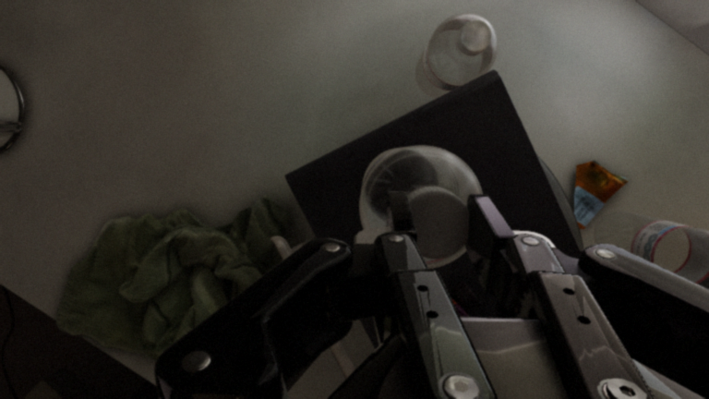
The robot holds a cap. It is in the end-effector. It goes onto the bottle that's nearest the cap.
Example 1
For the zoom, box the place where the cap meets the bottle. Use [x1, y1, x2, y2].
[360, 150, 490, 280]
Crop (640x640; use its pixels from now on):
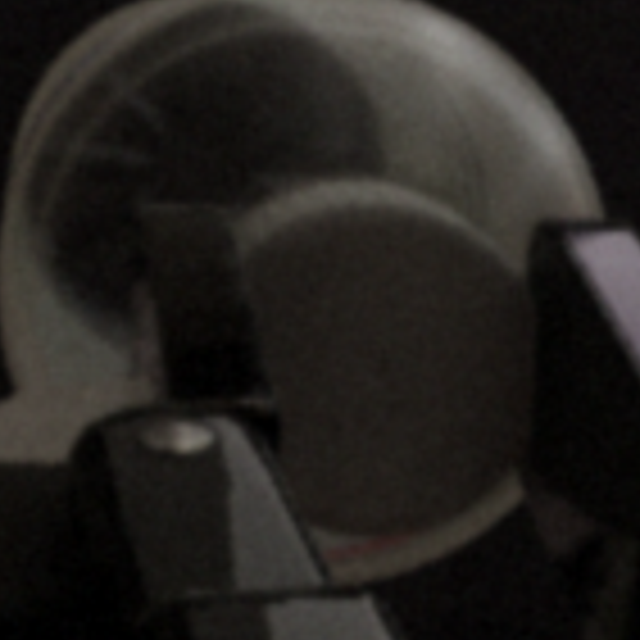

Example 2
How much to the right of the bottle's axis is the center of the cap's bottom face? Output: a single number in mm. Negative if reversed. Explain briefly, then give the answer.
Leading end at (350, 345), bottle at (348, 336)
Gap along the axis ≈ 13.4 mm
Pushed straight on, it lands at (328, 319)
Its miss has a component of 19.6 px to the left
Scale that way ≈ 11.24 px/mm
Offset = 19.6 / 11.24 = 1.7 mm
So: -1.7

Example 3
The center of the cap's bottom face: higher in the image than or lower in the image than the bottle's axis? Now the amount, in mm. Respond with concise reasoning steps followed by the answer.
Leading end at (350, 345), bottle at (348, 336)
Gap along the axis ≈ 13.4 mm
Pushed straight on, it lands at (328, 319)
Its miss has a component of 16.2 px toward the top of the picture
Scale that way ≈ 11.05 px/mm
Offset = 16.2 / 11.05 = 1.5 mm
So: 1.5 mm higher

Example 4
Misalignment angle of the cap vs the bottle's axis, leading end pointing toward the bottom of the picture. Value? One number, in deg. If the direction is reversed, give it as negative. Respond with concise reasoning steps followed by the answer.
Leading end at (350, 345)
10 mm back along its center line: (370, 365)
If it were straight, that would be at (369, 366)
The difference has a component of 1.0 px toward the top of the picture
At about 12.58 px/mm, that's 1.0 / 12.58 = 0.1 mm
Its back end leans asin(0.1 / 10) = 1° that way, so its leading end points toward the bottom of the picture
So: 1

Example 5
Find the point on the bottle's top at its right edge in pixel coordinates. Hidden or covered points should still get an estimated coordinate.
(510, 337)

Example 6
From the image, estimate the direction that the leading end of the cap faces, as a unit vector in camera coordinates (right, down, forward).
[0.02, -0.11, 0.99]

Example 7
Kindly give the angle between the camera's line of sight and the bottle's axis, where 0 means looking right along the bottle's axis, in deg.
12
